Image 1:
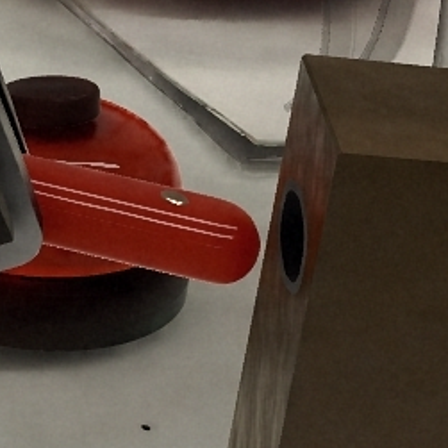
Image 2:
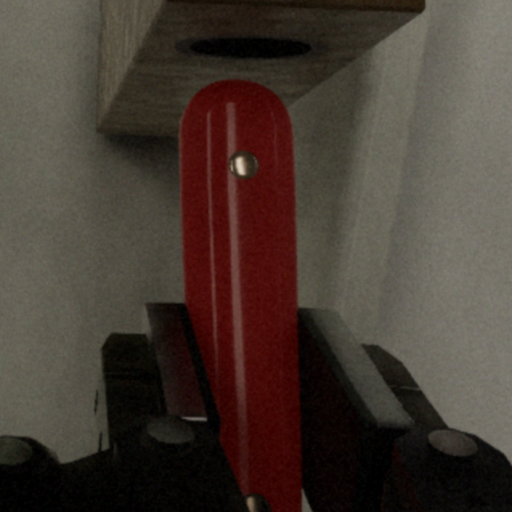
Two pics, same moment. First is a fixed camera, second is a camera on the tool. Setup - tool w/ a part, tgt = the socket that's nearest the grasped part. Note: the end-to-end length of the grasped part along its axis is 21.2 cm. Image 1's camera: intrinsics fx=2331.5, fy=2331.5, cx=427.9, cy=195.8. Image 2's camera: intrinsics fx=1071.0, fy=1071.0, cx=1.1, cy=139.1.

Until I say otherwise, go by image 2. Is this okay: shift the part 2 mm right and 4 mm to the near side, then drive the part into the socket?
No. Tilt the part's rear end 2.4° left and 9.2° to the far side, pivoting on its leading end. Then make that move, and guide it straight in.
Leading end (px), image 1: [257, 250]
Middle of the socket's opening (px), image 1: [292, 235]
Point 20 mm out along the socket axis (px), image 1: [166, 225]
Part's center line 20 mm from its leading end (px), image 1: [137, 222]
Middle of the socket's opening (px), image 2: [250, 48]
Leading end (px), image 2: [234, 81]
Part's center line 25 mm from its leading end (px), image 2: [238, 233]
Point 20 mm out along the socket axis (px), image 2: [248, 174]
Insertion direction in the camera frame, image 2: [0.05, -0.99, 0.15]
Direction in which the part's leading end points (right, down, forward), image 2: [0.04, -0.95, 0.31]
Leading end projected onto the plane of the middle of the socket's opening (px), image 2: [234, 53]
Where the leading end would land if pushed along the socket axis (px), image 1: [286, 252]
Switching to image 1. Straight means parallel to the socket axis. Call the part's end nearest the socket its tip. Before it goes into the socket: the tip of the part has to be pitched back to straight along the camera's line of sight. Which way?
Toward the lens
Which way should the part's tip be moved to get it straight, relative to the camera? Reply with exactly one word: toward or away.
toward
